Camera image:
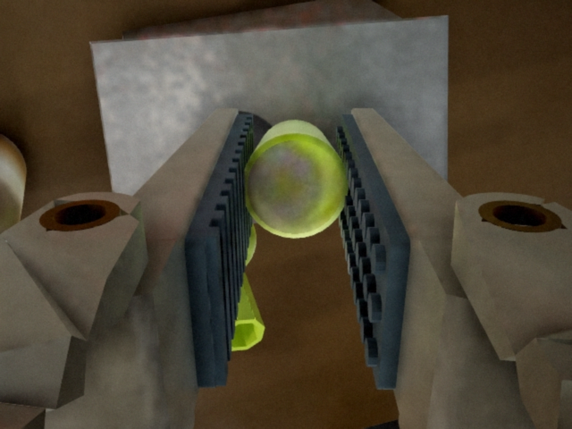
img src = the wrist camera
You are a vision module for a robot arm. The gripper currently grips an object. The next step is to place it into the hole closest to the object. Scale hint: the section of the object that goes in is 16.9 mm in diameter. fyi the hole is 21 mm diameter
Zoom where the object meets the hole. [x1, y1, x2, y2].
[210, 0, 530, 320]
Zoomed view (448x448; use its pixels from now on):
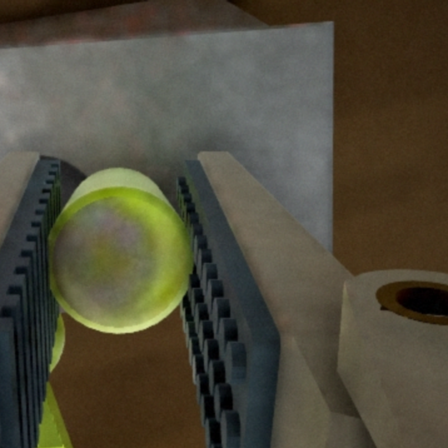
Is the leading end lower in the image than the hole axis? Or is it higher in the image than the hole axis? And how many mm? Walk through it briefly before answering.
Leading end at (117, 219), hole at (39, 220)
Gap along the axis ≈ 0.5 mm
Pushed straight in, it lands at (117, 218)
Its miss has a component of 2.0 px up in the image
Scale that way ≈ 6.09 px/mm
Offset = 2.0 / 6.09 = 0.3 mm
Final answer: 0.3 mm higher
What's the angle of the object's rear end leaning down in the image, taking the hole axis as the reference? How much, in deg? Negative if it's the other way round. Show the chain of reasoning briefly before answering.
Leading end at (117, 219)
30 mm back along its center line: (118, 252)
If it were straight, that would be at (120, 250)
The difference has a component of 2.3 px down in the image
At about 8.04 px/mm, that's 2.3 / 8.04 = 0.3 mm
Its rear end leans asin(0.3 / 30) = 1° that way, so its leading end points up in the image
Final answer: 1
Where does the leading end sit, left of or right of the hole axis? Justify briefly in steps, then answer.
Leading end at (117, 219), hole at (39, 220)
Gap along the axis ≈ 0.5 mm
Pushed straight in, it lands at (117, 218)
Its miss has a component of 78.0 px right
Scale that way ≈ 6.1 px/mm
Offset = 78.0 / 6.1 = 12.8 mm
Final answer: Right
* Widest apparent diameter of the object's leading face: 103 px
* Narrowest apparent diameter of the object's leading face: 101 px
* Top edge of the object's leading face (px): (118, 167)
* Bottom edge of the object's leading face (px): (117, 269)
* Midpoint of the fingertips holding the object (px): (118, 229)
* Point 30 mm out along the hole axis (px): (16, 252)
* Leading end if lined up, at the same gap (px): (39, 221)
